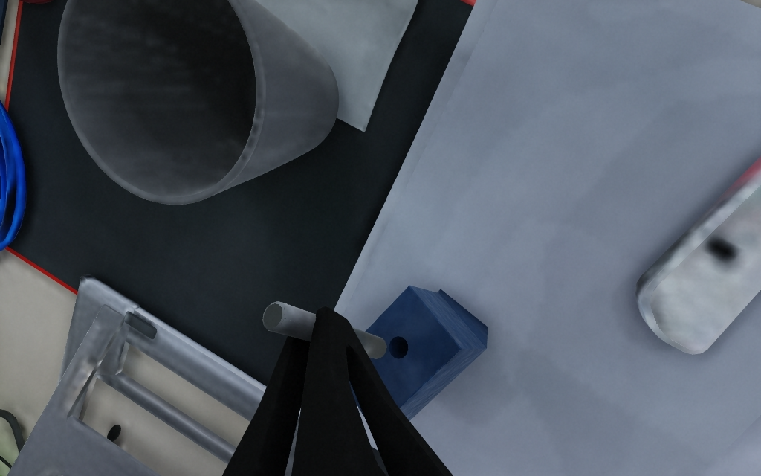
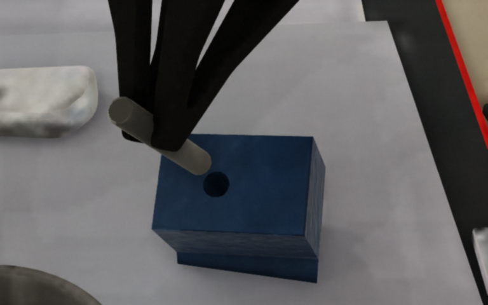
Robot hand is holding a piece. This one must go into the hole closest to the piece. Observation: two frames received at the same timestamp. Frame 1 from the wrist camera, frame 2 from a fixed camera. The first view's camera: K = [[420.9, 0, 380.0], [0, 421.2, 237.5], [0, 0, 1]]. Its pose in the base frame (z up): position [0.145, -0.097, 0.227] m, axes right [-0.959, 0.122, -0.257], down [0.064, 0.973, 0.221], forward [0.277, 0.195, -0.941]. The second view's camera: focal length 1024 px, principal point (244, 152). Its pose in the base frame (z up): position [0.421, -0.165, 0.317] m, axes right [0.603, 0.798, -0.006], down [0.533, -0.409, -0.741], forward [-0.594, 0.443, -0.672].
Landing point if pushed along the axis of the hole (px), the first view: (401, 348)
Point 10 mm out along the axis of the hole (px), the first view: (387, 347)
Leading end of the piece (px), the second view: (200, 163)
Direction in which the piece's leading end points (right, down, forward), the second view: [0.33, 0.25, 0.91]
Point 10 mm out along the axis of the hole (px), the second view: (209, 176)

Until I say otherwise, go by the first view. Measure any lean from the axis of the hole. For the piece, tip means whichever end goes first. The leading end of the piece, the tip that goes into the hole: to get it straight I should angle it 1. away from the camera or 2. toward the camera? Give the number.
2
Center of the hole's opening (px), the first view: (398, 347)
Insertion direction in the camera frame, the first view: [0.51, 0.22, 0.83]

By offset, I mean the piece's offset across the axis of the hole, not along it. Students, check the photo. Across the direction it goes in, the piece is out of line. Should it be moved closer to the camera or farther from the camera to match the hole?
Farther
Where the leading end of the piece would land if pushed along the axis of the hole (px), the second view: (214, 181)

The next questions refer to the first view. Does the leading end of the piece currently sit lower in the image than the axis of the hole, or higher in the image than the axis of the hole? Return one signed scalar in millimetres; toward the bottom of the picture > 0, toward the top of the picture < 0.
+0.3
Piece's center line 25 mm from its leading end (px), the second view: (172, 145)
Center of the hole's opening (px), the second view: (216, 184)
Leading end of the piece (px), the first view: (377, 348)

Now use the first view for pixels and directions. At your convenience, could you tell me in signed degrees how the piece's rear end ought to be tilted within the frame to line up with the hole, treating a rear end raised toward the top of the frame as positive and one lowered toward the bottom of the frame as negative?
-8°
